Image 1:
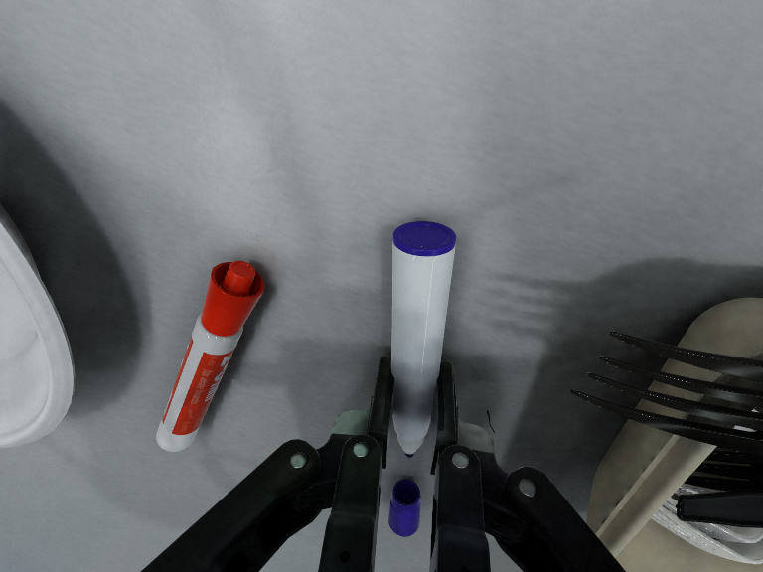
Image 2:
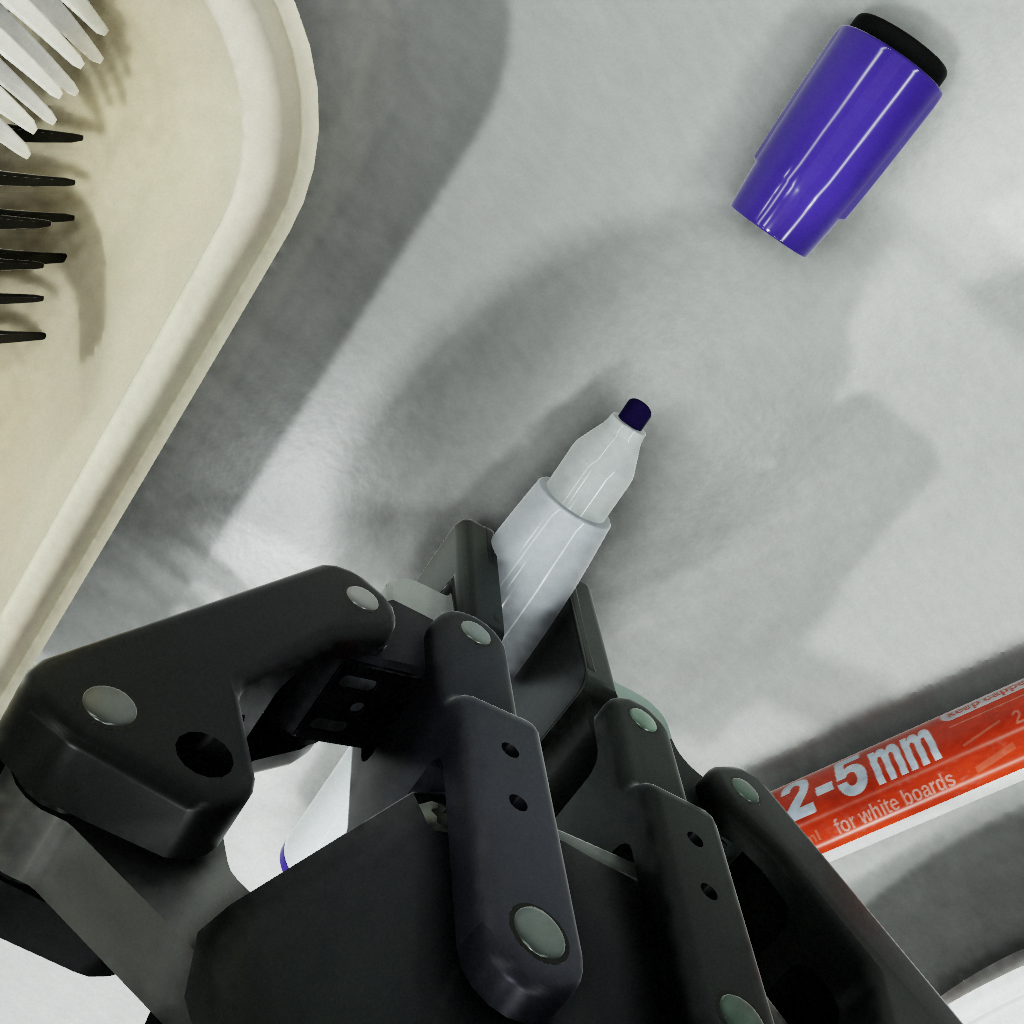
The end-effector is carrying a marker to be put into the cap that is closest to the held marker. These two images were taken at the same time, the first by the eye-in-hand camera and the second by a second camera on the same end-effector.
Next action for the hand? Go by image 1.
It's lined up and straight, so push it straight in.
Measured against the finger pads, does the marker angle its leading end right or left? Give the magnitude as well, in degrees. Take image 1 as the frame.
Right, 1°
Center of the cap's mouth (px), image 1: (406, 492)
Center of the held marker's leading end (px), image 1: (410, 455)
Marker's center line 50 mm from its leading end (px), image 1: (415, 385)
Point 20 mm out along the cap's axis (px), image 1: (408, 470)
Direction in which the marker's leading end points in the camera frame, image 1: [0.00, 0.82, 0.58]
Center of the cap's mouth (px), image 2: (767, 231)
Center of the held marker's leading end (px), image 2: (644, 401)
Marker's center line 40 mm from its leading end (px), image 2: (518, 583)
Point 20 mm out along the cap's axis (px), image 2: (692, 336)
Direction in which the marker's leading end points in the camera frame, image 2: [0.53, -0.79, -0.32]
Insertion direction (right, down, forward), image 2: [0.54, -0.77, -0.35]
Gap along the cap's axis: 33.3 mm
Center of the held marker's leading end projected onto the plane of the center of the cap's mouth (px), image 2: (766, 231)
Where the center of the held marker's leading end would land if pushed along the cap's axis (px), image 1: (406, 492)
